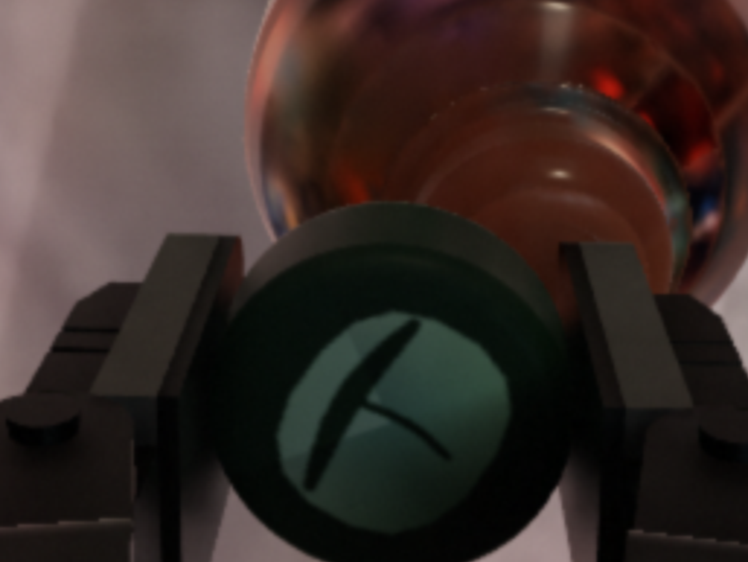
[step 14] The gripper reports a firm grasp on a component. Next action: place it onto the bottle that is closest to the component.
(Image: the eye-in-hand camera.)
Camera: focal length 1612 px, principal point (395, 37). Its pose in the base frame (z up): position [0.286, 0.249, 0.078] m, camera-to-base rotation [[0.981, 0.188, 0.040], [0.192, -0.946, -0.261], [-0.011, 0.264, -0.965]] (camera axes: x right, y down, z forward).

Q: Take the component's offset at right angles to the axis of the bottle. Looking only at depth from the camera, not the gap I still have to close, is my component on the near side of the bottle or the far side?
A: It's on the far side.
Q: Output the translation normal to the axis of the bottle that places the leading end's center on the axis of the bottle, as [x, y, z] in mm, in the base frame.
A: [13.1, 5.7, 0.0]
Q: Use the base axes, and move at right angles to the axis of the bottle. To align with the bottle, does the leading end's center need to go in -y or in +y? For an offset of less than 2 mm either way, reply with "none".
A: +y
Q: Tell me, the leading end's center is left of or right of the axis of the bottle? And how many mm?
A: 14.2 mm left
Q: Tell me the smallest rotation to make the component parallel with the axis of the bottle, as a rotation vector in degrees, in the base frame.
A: [3, 1, 0]
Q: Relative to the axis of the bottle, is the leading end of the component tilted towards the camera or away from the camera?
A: Away
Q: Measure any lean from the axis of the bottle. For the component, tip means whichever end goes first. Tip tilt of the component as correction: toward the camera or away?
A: As correction, the tip should be tilted 4° toward the camera.
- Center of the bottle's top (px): (545, 288)
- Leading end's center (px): (397, 351)
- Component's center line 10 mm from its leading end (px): (396, 398)
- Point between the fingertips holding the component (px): (397, 361)
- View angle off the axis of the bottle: 25 deg
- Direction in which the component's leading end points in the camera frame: [0.01, -0.20, 0.98]
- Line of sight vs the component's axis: 23 deg
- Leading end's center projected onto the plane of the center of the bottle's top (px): (398, 317)
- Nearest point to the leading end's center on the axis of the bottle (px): (551, 321)
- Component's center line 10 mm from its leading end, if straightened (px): (396, 404)
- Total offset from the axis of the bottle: 14.3 mm
